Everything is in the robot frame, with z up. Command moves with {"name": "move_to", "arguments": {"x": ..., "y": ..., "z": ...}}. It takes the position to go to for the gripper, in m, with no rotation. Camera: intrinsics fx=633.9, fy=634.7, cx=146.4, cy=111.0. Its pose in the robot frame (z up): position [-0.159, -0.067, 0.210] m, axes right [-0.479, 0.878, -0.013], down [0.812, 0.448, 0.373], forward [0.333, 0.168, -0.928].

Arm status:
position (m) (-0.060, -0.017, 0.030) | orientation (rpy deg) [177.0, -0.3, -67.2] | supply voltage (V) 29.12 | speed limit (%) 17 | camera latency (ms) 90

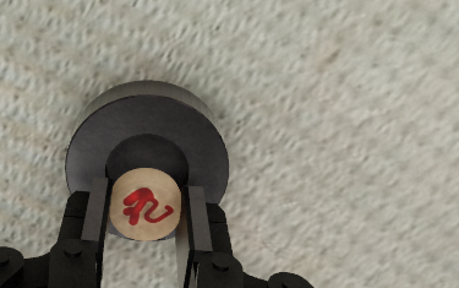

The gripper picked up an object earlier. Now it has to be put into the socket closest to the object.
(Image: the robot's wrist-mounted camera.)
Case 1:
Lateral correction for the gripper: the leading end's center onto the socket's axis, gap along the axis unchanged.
{"name": "move_to", "arguments": {"x": -0.066, "y": -0.020, "z": 0.030}}
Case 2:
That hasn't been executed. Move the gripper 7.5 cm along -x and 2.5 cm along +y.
{"name": "move_to", "arguments": {"x": -0.135, "y": 0.008, "z": 0.030}}
